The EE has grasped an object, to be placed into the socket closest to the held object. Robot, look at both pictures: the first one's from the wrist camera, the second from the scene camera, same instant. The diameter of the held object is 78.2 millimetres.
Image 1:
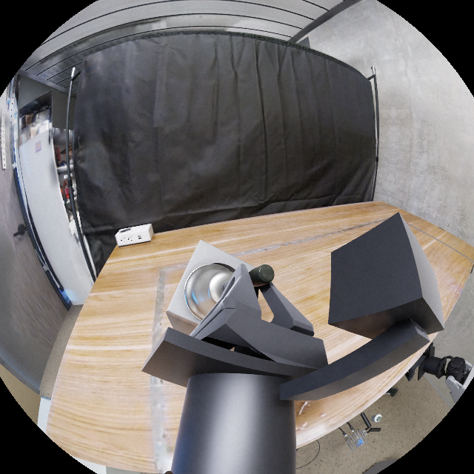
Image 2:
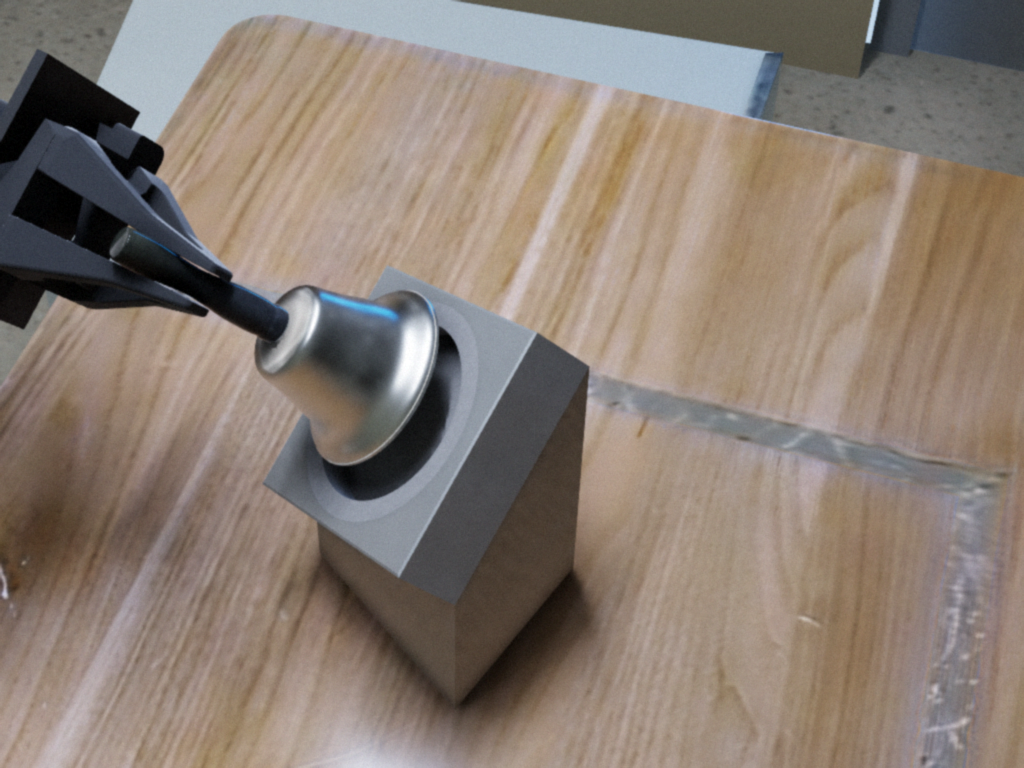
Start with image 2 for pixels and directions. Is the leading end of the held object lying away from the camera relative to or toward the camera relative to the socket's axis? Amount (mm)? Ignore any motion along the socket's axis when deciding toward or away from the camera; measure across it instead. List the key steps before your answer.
Image 2: leading end at [376, 378], socket at [389, 409]
Image 1: leading end at [213, 293], socket at [220, 290]
Let g be the gap along the axis, d the offset away from image 2's camera, and s the offset downward in image 2
s ≈ -8.4 mm
In image 2 it looks 11.3 mm out along the axis: 0.81 g + 0.59 d = 11.3
In image 1 it looks -9.5 mm out along the axis: 0.38 g - 0.75 d + 0.53 s = -9.5
Solving: g = 6.6 mm, d = 10.1 mm
Answer: Away, 10.1 mm
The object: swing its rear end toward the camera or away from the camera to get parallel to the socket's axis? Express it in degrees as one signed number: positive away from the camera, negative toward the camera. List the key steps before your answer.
If it were straight, the object would be seen about 54° from end-on
It's seen about 59° from end-on
Its rear end leans 59 - 54 = 5° away from the camera, so its leading end points toward the camera
Answer: -5
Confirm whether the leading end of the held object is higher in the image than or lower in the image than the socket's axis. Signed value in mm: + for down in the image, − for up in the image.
-8.4
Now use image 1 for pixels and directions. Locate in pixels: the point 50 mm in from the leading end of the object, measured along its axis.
[227, 288]
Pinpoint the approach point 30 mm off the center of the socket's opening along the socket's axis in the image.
[228, 285]
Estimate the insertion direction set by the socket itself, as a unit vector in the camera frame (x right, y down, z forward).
[-0.40, 0.45, 0.80]
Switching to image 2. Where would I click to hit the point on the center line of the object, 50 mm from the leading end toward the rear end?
[279, 326]
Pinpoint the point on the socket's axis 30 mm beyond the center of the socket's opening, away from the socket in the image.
[336, 379]
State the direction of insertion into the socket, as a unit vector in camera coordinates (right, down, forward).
[0.66, 0.41, 0.63]
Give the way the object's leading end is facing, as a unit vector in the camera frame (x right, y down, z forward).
[0.72, 0.40, 0.57]
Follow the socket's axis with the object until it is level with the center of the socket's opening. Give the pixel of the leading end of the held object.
[387, 384]
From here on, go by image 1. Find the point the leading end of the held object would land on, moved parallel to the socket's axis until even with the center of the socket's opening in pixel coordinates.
[212, 294]
